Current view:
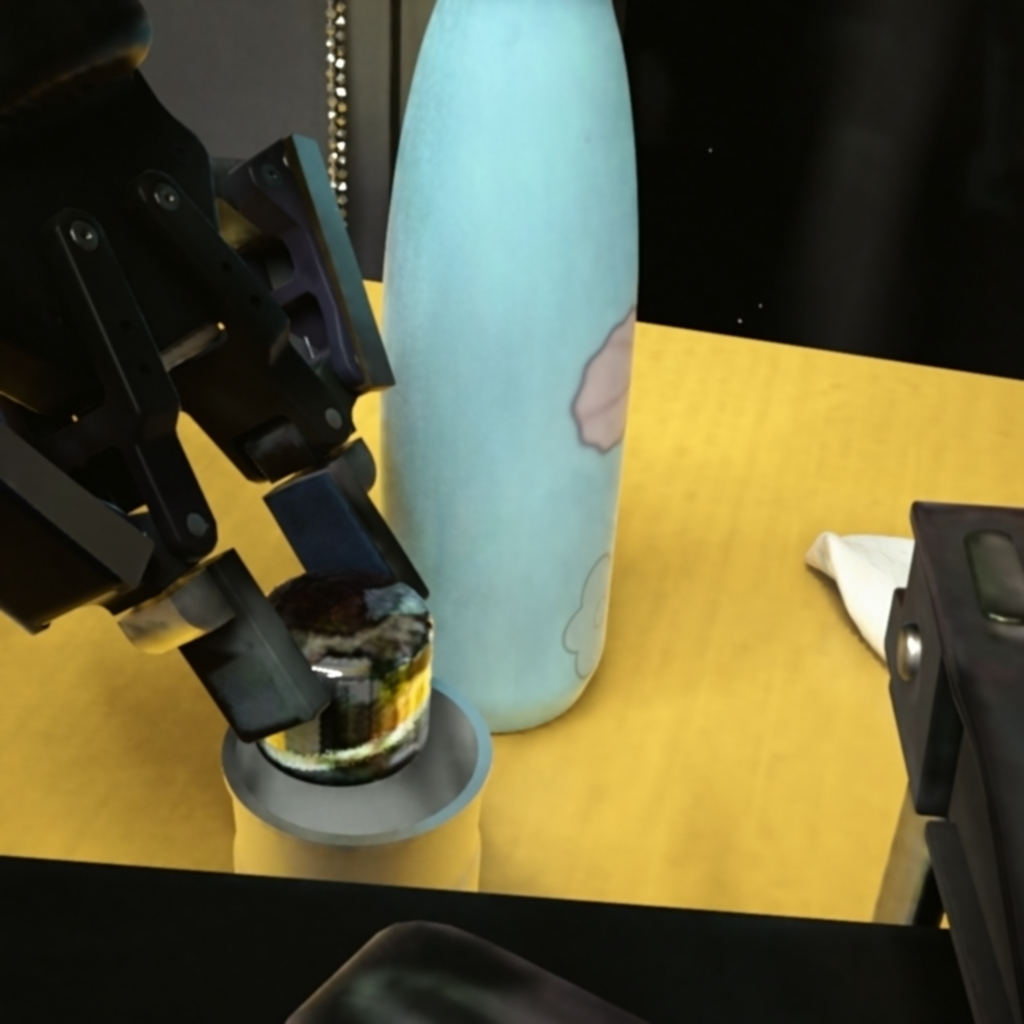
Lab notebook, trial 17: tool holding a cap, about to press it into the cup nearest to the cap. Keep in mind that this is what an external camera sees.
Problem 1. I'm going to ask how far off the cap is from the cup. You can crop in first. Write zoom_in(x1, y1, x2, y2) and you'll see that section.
zoom_in(130, 480, 590, 940)
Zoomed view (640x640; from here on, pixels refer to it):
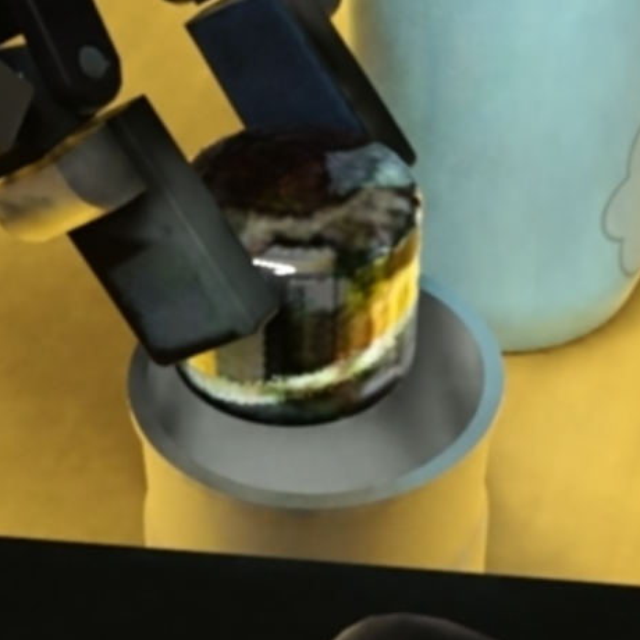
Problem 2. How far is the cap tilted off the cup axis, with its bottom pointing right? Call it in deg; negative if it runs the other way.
0
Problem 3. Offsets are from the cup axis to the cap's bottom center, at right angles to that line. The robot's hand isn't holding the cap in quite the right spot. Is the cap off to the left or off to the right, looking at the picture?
It's off to the left.
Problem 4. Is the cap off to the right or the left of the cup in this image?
The left
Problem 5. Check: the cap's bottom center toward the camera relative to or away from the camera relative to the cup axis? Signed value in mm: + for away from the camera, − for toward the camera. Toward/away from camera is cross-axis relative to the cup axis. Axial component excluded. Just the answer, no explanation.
4.0
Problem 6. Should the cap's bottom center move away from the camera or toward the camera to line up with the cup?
toward
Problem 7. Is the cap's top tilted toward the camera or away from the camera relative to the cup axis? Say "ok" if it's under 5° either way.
ok
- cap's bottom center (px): (293, 346)
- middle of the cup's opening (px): (317, 377)
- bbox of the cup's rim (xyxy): [149, 269, 485, 498]
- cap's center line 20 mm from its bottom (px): (293, 245)
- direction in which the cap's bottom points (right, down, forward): [-0.05, 0.83, 0.55]
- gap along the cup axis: 2.7 mm
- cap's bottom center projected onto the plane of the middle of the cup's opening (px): (293, 360)
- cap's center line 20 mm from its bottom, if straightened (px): (292, 245)
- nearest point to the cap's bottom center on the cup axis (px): (317, 363)
